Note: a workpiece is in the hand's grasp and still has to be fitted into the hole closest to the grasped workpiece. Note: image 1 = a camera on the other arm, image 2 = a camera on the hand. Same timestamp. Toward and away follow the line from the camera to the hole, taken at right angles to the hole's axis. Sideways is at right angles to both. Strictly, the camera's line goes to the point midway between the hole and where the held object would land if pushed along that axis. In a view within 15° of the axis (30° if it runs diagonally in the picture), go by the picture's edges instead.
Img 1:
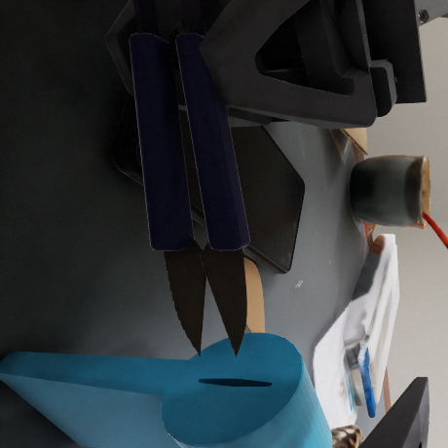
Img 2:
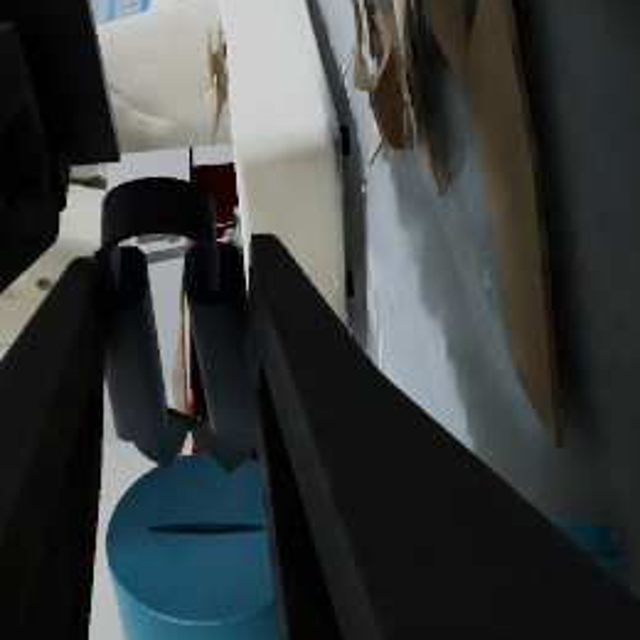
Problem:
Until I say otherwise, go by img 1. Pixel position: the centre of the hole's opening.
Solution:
[234, 382]

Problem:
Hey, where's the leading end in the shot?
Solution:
[218, 357]

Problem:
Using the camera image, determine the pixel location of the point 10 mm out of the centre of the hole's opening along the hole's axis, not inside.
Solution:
[223, 363]

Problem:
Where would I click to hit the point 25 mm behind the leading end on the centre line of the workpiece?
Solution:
[206, 273]

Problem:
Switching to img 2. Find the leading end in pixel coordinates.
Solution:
[198, 471]

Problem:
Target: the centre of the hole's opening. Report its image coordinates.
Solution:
[206, 528]

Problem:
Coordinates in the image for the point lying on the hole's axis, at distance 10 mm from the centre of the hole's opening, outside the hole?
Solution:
[201, 491]

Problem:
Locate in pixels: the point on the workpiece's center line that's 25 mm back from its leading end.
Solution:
[192, 432]

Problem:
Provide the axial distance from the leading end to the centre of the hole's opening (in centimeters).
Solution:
1.43

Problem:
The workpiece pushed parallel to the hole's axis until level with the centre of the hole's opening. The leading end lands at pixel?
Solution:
[205, 525]

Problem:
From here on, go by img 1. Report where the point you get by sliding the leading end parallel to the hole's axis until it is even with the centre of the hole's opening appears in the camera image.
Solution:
[234, 384]

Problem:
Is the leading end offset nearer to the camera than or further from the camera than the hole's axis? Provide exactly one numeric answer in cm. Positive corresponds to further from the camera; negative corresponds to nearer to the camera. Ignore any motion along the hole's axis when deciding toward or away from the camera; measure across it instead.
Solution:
-0.06

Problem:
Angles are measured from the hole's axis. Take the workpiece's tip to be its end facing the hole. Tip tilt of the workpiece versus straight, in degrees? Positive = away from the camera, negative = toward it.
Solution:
-24°

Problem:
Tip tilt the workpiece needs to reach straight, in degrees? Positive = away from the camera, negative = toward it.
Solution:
+24°

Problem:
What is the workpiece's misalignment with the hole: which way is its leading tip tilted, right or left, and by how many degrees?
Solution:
Left, 18 degrees

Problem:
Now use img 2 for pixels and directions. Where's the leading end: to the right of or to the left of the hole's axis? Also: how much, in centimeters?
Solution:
0.01 cm left
